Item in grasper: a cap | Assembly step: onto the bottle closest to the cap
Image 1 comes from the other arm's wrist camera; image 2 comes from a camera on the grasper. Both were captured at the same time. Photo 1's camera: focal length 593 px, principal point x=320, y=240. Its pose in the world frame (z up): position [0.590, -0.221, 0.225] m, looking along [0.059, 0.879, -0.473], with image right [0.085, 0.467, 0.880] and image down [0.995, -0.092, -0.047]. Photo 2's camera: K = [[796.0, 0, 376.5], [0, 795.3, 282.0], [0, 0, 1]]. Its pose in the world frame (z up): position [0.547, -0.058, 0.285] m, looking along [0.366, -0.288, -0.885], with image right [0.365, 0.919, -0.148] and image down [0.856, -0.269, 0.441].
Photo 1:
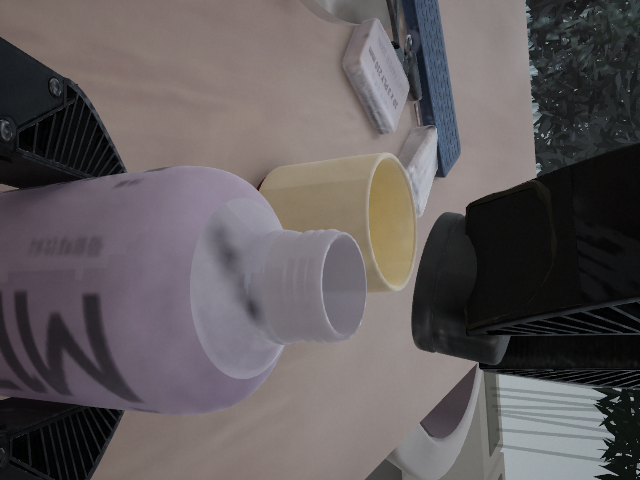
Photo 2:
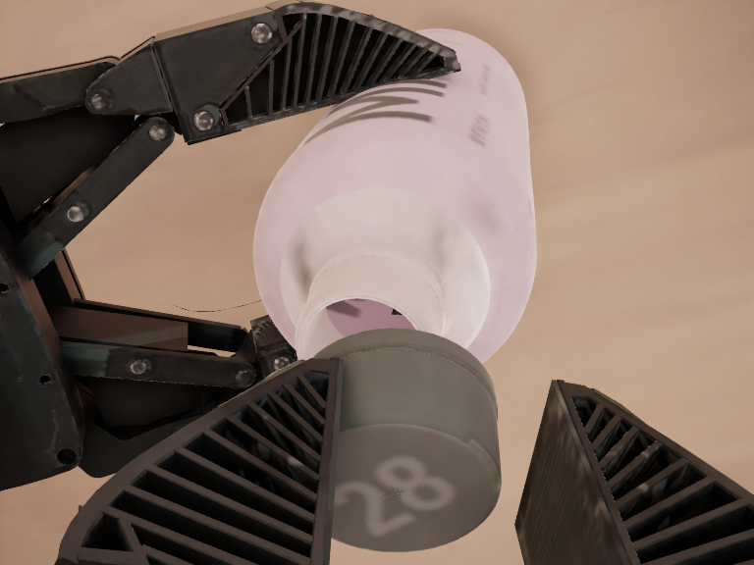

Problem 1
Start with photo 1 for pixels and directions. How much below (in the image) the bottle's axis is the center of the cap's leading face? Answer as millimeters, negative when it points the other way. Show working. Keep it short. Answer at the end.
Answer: Leading end at x=433, y=280, bottle at x=345, y=285
Gap along the axis ≈ 17.4 mm
Pushed straight on, it lands at x=360, y=281
Its miss has a component of 4.1 px up in the image
Scale that way ≈ 4.41 px/mm
Offset = 4.1 / 4.41 = 0.9 mm
So: -0.9

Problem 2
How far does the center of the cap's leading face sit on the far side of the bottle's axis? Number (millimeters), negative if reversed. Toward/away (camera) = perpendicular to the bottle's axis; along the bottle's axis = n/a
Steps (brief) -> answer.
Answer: Photo 1: leading end at x=433, y=280, bottle at x=345, y=285
Photo 2: leading end at x=394, y=401, bottle at x=362, y=353
Let g be the gap along the axis, d the offset away from photo 1's camera, and s the offset downward in photo 1
s ≈ -0.9 mm
In photo 1 it looks 19.3 mm out along the axis: 0.9 g + 0.44 d = 19.3
In photo 2 it looks 6.9 mm across the axis (right is positive): 0.88 d + 0.48 s = 6.9
Solving: g = 17.4 mm, d = 8.3 mm
So: +8.3

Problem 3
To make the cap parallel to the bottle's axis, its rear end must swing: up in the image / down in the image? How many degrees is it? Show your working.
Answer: Leading end at x=433, y=280
10 mm back along its center line: x=478, y=289
If it were straight, that would be at x=478, y=279
The difference has a component of 10.3 px down in the image
At about 4.72 px/mm, that's 10.3 / 4.72 = 2.2 mm
Its rear end leans asin(2.2 / 10) = 13° that way, so its leading end points up in the image
So: 13° up

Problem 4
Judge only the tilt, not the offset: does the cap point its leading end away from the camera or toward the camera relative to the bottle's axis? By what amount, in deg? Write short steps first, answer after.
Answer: Leading end at x=433, y=280
10 mm back along its center line: x=478, y=289
If it were straight, that would be at x=478, y=279
The difference has a component of 0.8 px away from the camera
At about 1.13 px/mm, that's 0.8 / 1.13 = 0.7 mm
Its rear end leans asin(0.7 / 10) = 4° that way, so its leading end points toward the camera
So: 4° toward
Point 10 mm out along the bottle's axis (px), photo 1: x=387, y=285
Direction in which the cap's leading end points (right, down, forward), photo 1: [-0.89, -0.18, 0.42]
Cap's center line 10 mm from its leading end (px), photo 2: x=394, y=452
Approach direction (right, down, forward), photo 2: [0.15, -0.44, 0.89]
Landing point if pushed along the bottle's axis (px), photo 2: x=407, y=343
